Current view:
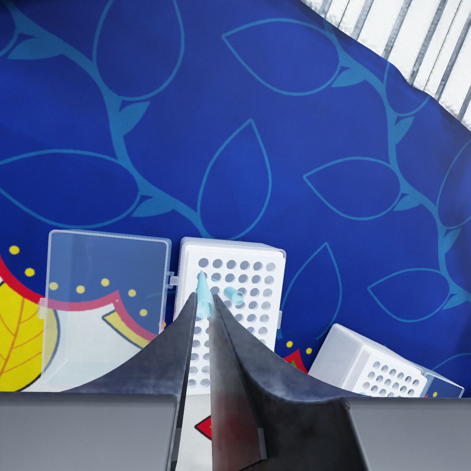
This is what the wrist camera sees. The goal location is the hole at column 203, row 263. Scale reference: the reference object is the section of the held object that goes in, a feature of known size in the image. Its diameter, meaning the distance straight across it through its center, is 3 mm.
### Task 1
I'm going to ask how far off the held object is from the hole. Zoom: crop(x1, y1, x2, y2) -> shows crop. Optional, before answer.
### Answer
crop(150, 220, 250, 320)
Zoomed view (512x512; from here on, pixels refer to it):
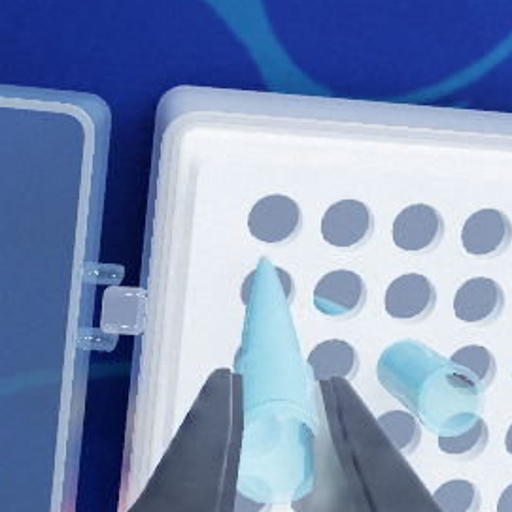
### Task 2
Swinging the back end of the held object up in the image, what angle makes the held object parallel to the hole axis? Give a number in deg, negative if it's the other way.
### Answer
1
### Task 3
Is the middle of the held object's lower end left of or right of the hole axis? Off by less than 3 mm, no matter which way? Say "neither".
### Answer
neither
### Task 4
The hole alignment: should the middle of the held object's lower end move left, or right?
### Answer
right
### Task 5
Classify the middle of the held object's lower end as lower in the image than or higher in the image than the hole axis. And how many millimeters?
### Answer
lower, 5.2 mm
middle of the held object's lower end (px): (264, 260)
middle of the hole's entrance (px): (275, 221)
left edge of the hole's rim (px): (247, 223)
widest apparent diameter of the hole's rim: 55 px
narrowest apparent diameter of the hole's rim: 53 px
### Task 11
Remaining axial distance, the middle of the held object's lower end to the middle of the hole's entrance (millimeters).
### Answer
Hard to tell from nearly end-on: about 0 to 6 mm. A side view would help.
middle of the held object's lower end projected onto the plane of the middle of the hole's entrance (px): (263, 257)
